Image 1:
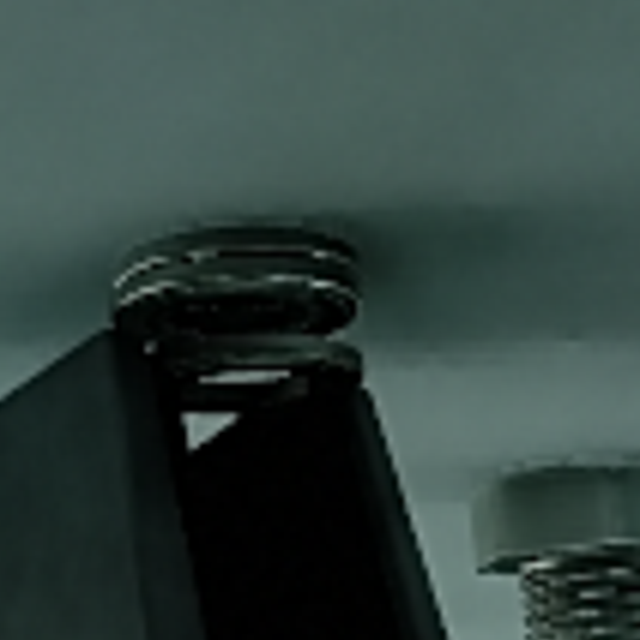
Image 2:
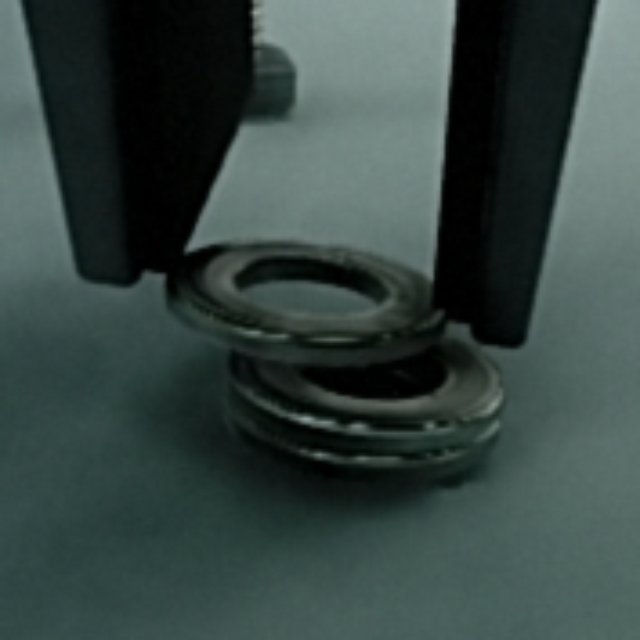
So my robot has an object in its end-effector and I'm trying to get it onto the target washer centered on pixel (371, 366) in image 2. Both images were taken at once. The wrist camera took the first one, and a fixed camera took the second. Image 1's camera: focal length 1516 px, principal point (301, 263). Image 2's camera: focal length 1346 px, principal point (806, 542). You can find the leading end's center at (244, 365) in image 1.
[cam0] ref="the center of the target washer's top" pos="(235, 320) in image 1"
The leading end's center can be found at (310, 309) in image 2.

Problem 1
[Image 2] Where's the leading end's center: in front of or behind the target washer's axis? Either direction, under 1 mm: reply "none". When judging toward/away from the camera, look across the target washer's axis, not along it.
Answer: behind
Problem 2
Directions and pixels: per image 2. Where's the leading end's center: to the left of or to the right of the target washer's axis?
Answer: left
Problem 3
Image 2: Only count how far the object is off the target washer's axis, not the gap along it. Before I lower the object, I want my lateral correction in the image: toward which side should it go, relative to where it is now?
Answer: The right.
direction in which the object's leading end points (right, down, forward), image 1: [-0.06, -0.94, 0.32]
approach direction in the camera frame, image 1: [-0.05, -0.95, 0.32]
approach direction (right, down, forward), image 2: [-0.22, 0.85, 0.48]
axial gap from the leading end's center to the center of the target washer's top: 0.0021 m
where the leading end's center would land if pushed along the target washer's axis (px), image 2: (309, 335)
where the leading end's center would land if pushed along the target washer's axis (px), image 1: (243, 341)
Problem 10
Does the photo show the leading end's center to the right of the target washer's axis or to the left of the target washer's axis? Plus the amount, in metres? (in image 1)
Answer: 0.0005 m right
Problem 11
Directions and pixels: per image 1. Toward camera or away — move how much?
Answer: 6.3 mm toward the camera.
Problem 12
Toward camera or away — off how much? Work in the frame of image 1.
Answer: 6.3 mm away from the camera.
